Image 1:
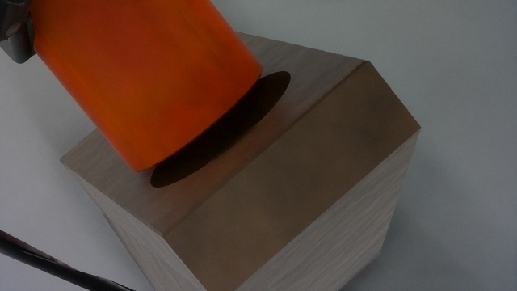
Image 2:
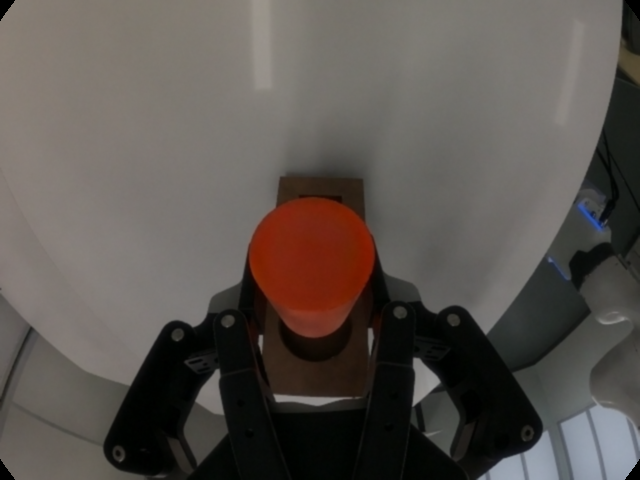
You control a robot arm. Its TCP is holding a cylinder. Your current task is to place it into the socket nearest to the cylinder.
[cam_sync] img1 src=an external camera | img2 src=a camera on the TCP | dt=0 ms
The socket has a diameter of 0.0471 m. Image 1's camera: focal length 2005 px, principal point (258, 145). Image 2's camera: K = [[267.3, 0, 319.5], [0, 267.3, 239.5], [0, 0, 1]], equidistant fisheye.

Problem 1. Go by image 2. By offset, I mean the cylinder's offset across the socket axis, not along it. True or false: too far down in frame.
False

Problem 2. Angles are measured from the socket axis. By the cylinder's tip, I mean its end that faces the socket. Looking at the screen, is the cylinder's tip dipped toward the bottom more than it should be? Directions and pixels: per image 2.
Yes

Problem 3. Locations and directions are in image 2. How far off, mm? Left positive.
1 mm

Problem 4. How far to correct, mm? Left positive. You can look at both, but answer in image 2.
-1 mm
